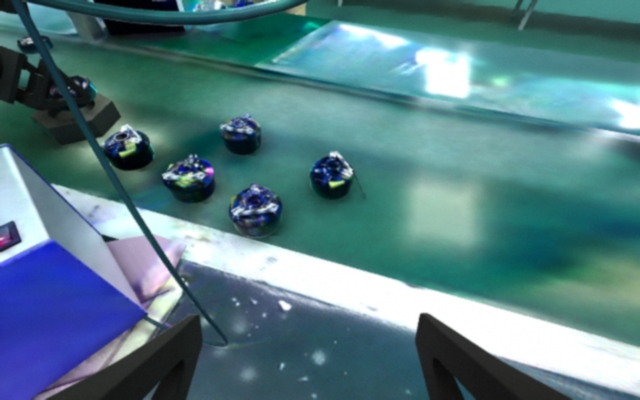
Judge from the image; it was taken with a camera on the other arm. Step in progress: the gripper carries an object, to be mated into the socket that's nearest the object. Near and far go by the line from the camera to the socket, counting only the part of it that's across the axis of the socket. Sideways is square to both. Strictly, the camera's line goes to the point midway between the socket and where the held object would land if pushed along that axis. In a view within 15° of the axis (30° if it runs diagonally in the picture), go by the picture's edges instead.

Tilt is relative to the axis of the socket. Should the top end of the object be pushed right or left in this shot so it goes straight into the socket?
Right.
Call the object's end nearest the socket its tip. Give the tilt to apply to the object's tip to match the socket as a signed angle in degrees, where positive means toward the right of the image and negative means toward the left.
-11°
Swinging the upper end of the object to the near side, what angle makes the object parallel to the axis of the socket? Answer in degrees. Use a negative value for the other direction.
-4
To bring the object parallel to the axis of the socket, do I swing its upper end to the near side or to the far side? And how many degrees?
far side, 4°
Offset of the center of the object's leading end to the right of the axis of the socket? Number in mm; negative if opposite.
15.1
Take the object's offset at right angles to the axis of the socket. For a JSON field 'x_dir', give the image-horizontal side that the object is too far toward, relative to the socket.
right
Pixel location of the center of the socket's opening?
(72, 107)
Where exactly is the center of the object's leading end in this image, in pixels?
(77, 97)
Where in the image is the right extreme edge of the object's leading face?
(96, 88)
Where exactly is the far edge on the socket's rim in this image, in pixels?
(66, 99)
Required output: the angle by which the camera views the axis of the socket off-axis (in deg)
65°
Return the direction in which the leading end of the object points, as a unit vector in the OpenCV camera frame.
[0.05, 0.50, 0.87]
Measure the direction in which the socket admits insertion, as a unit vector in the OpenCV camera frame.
[-0.04, 0.64, 0.76]
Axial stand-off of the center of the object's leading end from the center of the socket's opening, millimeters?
16.2 mm
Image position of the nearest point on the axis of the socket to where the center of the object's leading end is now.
(65, 99)
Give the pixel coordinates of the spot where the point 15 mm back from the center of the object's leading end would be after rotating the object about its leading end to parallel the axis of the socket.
(71, 89)
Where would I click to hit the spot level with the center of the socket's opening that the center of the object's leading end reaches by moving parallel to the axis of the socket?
(83, 106)
